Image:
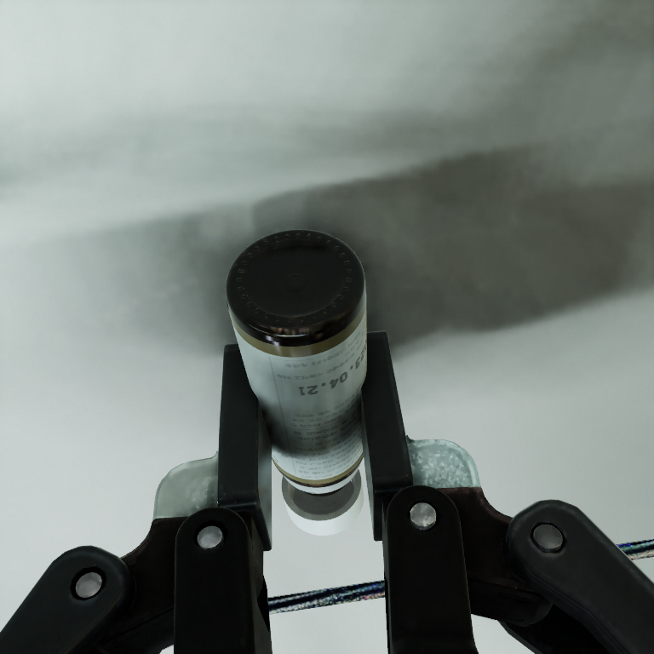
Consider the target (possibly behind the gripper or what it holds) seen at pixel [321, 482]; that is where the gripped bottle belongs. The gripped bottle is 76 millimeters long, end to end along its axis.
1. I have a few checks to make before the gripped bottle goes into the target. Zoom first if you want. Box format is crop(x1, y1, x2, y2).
crop(190, 320, 440, 570)
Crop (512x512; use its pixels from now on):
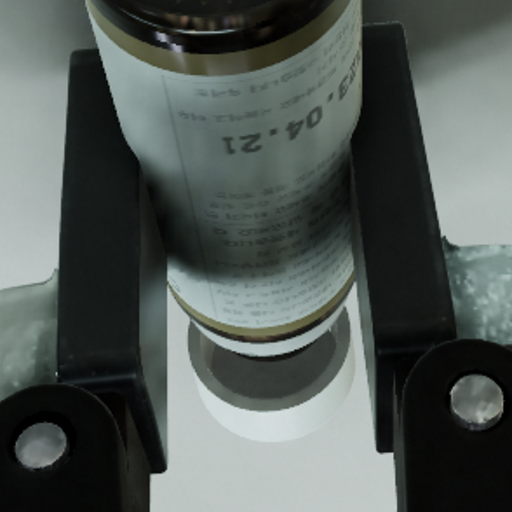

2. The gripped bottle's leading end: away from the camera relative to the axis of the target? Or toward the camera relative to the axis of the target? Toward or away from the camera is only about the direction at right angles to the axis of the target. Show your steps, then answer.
Leading end at [269, 301], target at [268, 333]
Gap along the axis ≈ 5.5 mm
Pushed straight in, it lands at [273, 321]
Its miss has a component of 10.2 px away from the camera
Scale that way ≈ 6.97 px/mm
Offset = 10.2 / 6.97 = 1.5 mm
Final answer: away

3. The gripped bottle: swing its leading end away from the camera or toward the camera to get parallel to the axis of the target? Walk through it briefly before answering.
Leading end at [269, 301]
50 mm back along its center line: [238, 86]
If it were straight, that would be at [217, 57]
The difference has a component of 31.8 px toward the camera
At about 7.96 px/mm, that's 31.8 / 7.96 = 4.0 mm
Its tail end leans asin(4.0 / 50) = 5° that way, so its leading end points away from the camera
Final answer: toward

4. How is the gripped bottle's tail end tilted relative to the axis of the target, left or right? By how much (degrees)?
right, 2°

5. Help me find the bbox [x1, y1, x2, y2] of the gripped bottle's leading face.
[205, 243, 332, 362]

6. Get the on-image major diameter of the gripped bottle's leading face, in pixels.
128 px

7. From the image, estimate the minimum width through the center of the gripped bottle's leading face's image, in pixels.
119 px

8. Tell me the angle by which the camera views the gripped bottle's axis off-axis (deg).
24°

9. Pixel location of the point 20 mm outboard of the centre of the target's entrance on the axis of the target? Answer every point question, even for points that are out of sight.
[251, 254]

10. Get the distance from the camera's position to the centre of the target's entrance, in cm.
17.7 cm

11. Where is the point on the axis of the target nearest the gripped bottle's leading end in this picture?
[264, 313]
